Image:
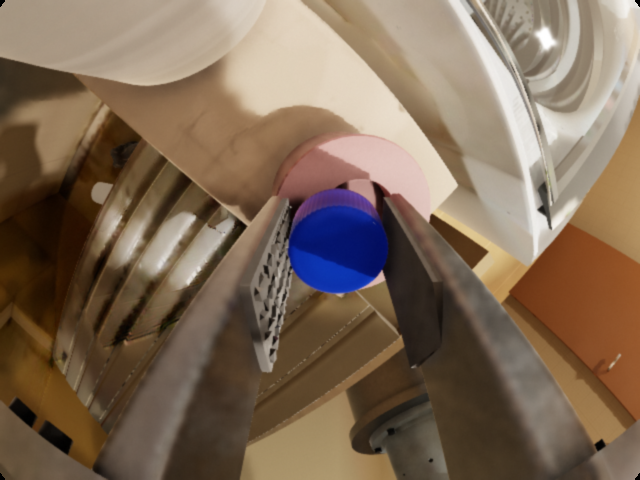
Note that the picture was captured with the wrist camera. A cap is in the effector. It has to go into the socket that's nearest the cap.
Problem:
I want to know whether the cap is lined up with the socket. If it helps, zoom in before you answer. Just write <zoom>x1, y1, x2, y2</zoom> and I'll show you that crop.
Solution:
<zoom>210, 80, 470, 340</zoom>
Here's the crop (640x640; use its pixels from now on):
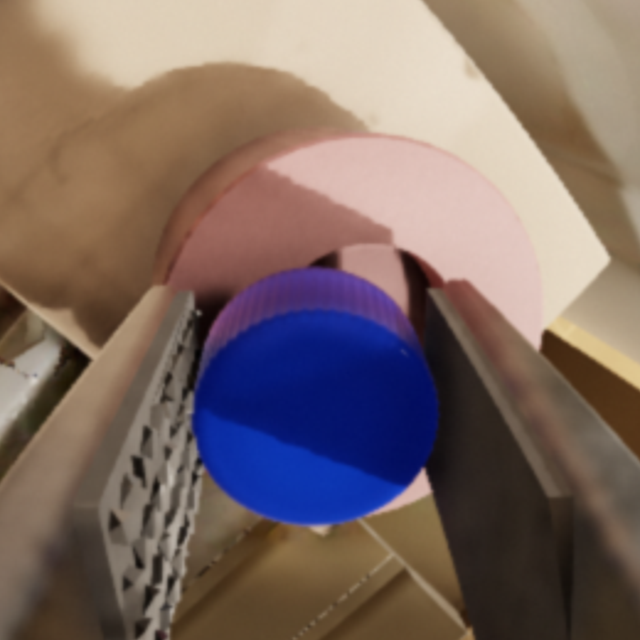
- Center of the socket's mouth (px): (365,346)
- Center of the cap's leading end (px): (311,371)
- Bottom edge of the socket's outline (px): (359,438)
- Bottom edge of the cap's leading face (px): (309,462)
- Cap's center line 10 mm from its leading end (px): (314,405)
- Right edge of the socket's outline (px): (459,341)
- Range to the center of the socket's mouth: 10.4 cm
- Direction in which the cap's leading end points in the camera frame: [0.03, -0.47, 0.88]
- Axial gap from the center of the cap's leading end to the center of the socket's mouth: 6.3 mm
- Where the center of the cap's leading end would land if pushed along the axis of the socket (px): (302,355)
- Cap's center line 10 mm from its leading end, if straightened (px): (329,400)
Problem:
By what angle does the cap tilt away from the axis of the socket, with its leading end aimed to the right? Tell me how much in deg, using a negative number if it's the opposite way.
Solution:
+11
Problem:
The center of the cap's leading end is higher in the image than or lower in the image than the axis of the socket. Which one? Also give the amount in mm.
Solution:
Lower, 1.0 mm
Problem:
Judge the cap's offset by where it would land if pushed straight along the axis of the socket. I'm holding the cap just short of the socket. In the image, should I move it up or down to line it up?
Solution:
up
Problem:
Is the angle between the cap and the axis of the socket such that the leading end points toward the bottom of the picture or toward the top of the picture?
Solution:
Up
